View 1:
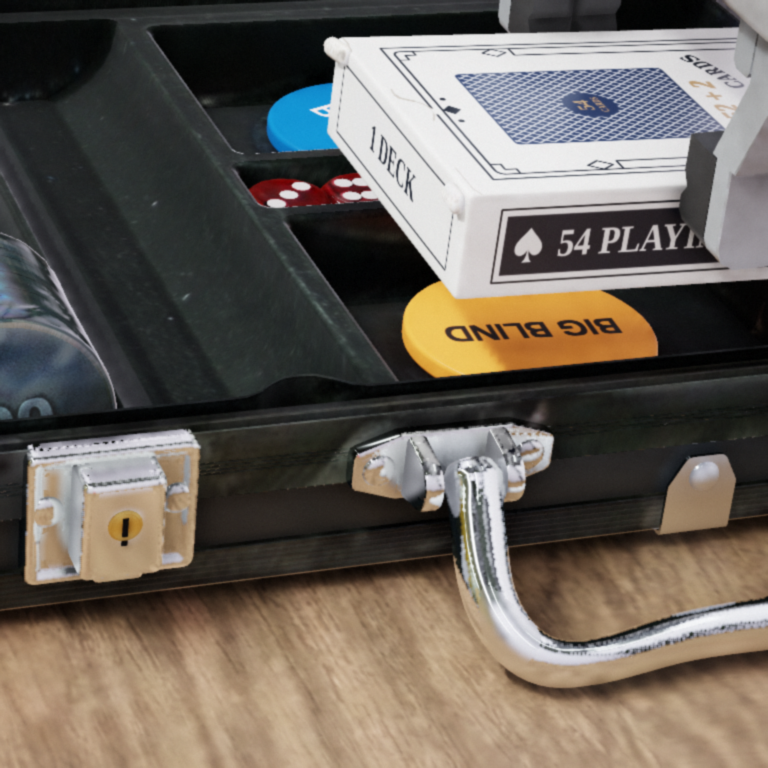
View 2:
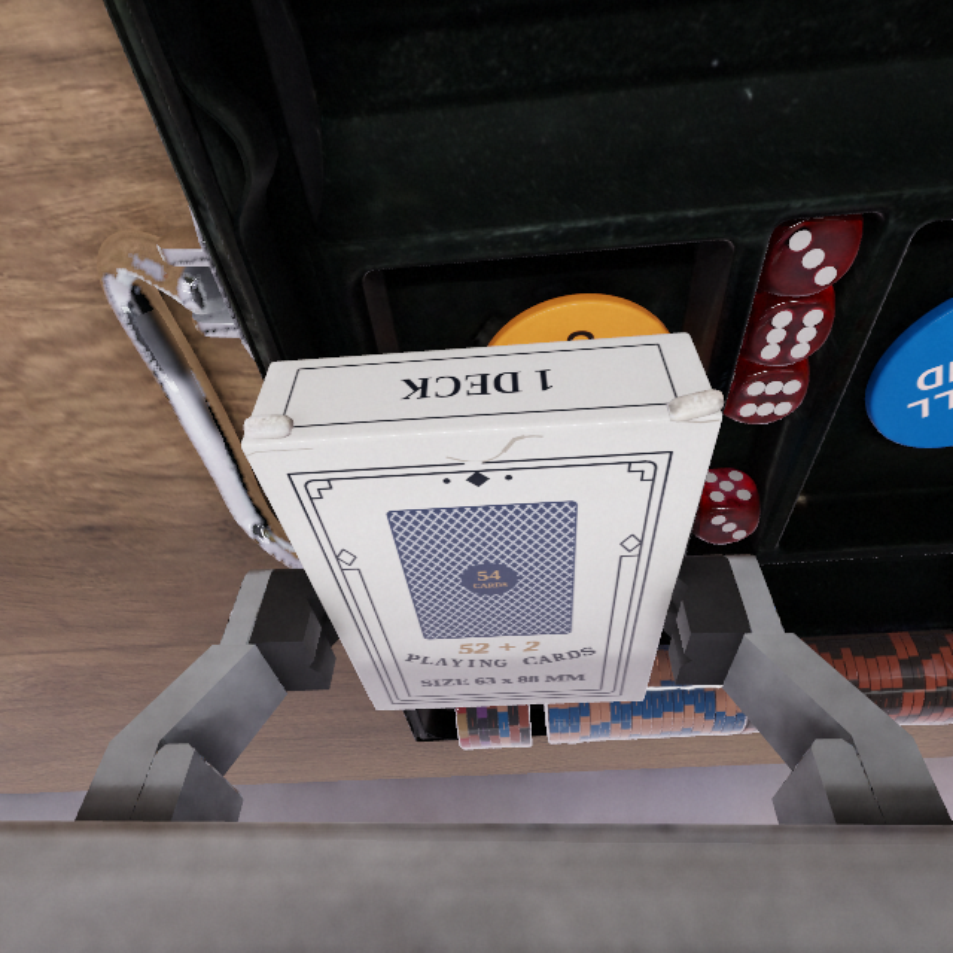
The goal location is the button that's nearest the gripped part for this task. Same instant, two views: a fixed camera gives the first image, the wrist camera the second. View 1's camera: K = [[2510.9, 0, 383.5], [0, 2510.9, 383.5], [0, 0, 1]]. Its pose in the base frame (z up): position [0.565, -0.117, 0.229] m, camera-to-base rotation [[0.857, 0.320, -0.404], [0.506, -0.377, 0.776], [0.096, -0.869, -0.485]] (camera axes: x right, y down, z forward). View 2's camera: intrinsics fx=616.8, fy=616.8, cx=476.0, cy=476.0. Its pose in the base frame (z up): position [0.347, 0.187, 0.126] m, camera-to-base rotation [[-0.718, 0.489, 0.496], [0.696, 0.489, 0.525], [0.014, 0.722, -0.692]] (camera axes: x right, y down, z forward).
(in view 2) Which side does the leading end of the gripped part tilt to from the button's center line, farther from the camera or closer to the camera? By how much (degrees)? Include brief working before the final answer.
If it were straight, the gripped part would be seen about 51° from end-on
It's seen about 52° from end-on
Its tail end leans 52 - 51 = 1° farther from the camera, so its leading end points closer to the camera
Final answer: 1° closer

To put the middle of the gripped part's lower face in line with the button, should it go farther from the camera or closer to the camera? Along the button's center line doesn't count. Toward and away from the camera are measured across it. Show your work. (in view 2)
View 2: leading end at [493, 527], button at [577, 393]
View 1: leading end at [622, 200], button at [531, 327]
Let g be the gap along the axis, d the offset away from view 2's camera, and s the offset to the right in view 2
s ≈ -21.7 mm
In view 2 it looks 22.9 mm out along the axis: 0.64 g + 0.76 d + 0.09 s = 22.9
In view 1 it looks 12.7 mm across the axis (right is positive): 0.86 d - 0.52 s = 12.7
Solving: g = 36.9 mm, d = 1.6 mm
Final answer: closer

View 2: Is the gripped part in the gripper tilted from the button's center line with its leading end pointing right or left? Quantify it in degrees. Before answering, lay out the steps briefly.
Leading end at [493, 527]
10 mm back along its center line: [494, 568]
If it were straight, that would be at [495, 567]
The difference has a component of 0.9 px left
At about 5.16 px/mm, that's 0.9 / 5.16 = 0.2 mm
Its tail end leans asin(0.2 / 10) = 1° that way, so its leading end points right
Final answer: 1° right
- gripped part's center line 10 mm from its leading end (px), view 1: [631, 149]
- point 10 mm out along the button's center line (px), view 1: [537, 281]
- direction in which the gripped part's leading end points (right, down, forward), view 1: [-0.12, 0.86, 0.49]
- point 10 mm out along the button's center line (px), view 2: [582, 420]
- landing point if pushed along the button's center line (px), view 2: [488, 410]
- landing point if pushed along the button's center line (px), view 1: [593, 381]

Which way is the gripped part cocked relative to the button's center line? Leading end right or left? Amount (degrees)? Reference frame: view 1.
1° left

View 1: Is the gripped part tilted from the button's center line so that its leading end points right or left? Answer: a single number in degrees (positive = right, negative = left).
-1

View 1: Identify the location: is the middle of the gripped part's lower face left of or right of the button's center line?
right

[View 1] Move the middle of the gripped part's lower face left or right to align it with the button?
left
